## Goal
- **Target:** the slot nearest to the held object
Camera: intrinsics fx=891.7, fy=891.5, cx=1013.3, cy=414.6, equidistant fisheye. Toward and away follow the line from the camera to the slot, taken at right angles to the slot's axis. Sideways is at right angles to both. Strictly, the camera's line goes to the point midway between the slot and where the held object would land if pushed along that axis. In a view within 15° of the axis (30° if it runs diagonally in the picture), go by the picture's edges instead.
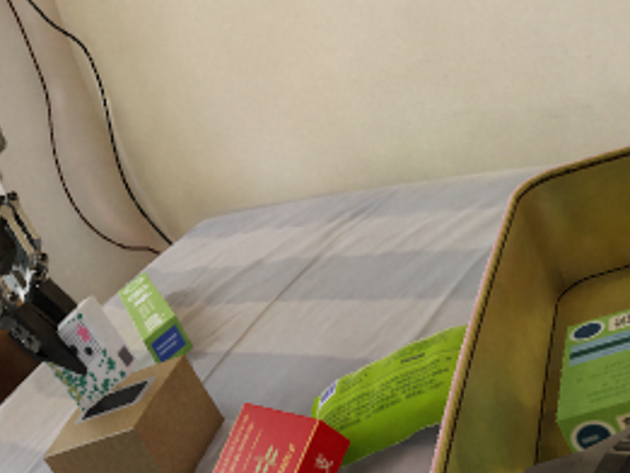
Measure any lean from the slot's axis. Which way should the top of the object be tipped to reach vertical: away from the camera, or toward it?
toward
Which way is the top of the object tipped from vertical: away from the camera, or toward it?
away
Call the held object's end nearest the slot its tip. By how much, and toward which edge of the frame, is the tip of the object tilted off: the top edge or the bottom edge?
6° toward the top edge
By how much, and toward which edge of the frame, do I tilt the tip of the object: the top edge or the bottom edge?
6° toward the bottom edge
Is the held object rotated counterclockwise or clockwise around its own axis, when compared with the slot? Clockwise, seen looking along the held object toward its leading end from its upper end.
Counterclockwise
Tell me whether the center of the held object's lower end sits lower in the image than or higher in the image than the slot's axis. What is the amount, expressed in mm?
2.9 mm higher
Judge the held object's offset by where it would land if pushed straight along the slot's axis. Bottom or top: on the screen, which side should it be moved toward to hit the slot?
bottom
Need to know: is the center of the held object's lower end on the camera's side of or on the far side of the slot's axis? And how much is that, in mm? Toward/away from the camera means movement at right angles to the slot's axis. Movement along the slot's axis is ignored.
Unclear from this view: somewhere between 13.0 mm to the camera's side and 8.0 mm to the far side. I'd look again from closer, or from another side.
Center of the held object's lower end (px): (111, 387)
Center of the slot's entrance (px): (113, 400)
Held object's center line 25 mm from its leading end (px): (86, 355)
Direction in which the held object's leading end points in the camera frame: [0.24, 0.71, 0.66]
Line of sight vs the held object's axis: 83 degrees
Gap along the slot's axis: 8.1 mm
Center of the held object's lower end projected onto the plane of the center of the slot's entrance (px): (118, 398)
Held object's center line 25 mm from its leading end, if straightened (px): (90, 353)
